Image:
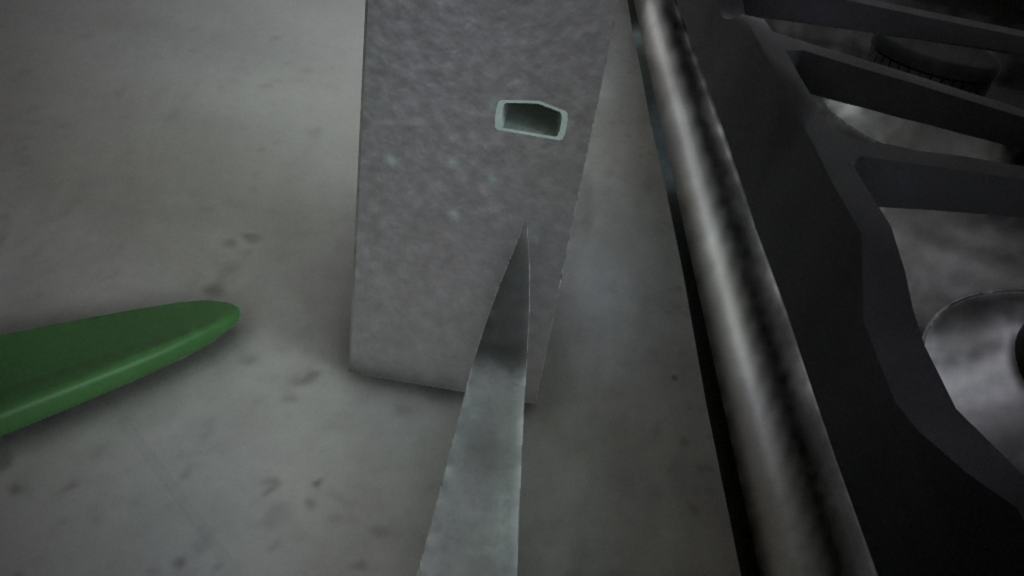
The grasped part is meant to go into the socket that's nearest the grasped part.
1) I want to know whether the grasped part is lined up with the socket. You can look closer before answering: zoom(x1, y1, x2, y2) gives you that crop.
zoom(340, 20, 690, 370)
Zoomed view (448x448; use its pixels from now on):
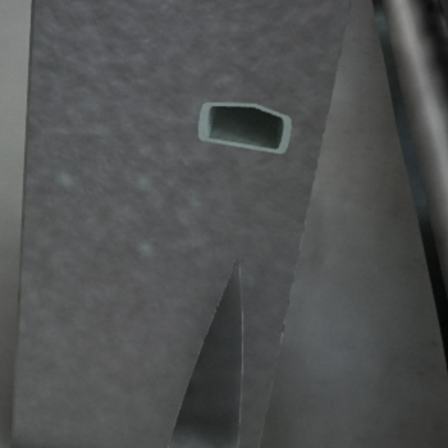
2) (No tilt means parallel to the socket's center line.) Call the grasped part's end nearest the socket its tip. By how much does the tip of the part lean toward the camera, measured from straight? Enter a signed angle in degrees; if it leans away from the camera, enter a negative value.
2°
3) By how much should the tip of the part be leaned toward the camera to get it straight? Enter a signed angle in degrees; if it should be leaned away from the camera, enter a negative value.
-2°
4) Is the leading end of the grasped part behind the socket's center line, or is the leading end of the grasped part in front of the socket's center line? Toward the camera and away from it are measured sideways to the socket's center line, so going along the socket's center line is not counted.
Behind
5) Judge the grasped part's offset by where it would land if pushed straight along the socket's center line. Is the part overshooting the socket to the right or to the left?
right
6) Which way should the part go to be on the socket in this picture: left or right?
left
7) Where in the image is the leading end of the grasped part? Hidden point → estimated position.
(237, 260)
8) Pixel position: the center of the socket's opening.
(245, 125)
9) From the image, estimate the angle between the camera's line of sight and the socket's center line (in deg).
23
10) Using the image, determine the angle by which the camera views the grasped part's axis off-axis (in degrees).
31
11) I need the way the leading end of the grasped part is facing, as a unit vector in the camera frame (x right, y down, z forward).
[0.09, -0.57, 0.82]
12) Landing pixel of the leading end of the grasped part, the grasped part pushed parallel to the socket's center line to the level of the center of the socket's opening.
(252, 173)
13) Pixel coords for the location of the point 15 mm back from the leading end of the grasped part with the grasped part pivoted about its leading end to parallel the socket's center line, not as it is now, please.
(225, 338)
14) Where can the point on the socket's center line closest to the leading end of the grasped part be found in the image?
(229, 206)
